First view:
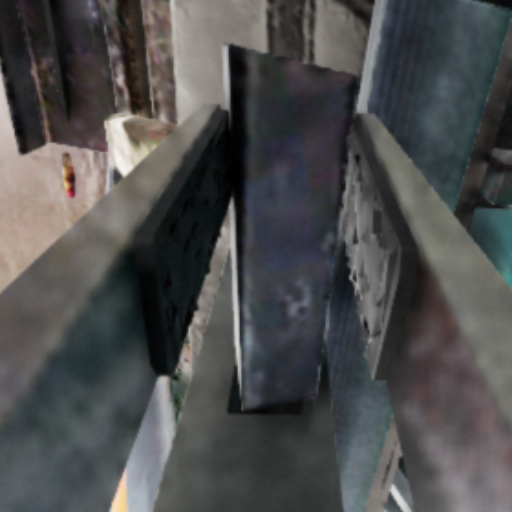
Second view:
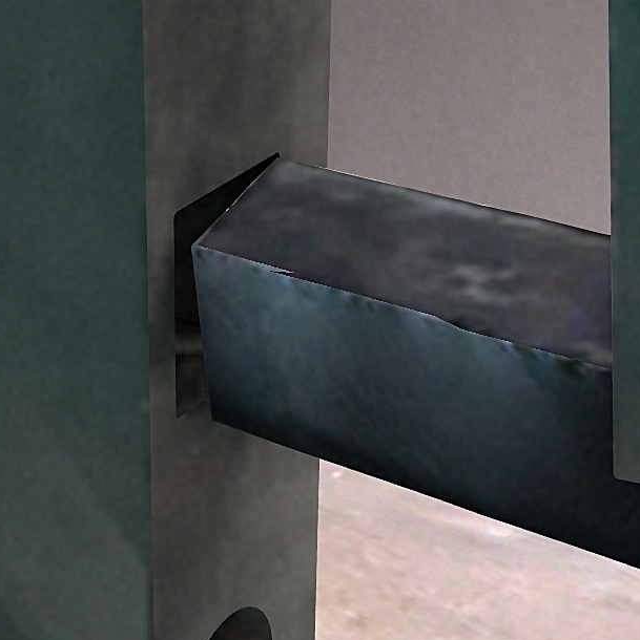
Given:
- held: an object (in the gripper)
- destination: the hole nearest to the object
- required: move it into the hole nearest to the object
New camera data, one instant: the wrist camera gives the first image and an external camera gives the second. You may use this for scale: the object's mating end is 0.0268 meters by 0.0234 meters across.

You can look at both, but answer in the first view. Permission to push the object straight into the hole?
No. Turn the object 12° clockwise, as seen from its rear end. Then slide it straight in.

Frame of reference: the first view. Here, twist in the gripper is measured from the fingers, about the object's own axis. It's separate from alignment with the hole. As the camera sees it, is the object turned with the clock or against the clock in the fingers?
against

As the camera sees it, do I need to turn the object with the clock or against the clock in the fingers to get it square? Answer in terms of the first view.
with
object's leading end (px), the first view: (273, 370)
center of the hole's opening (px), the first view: (272, 375)
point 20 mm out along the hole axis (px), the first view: (274, 324)
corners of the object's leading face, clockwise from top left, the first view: (235, 344), (297, 336), (317, 400), (241, 413)
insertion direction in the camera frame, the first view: [-0.07, 0.92, 0.39]
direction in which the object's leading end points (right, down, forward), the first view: [-0.07, 0.93, 0.37]
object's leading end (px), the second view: (240, 288)
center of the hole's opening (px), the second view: (228, 284)
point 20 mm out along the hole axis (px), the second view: (369, 321)
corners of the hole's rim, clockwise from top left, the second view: (173, 213), (279, 150), (276, 346), (175, 420)
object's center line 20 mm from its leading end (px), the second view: (382, 329)
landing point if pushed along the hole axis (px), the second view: (227, 285)
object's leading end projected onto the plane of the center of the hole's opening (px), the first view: (272, 374)
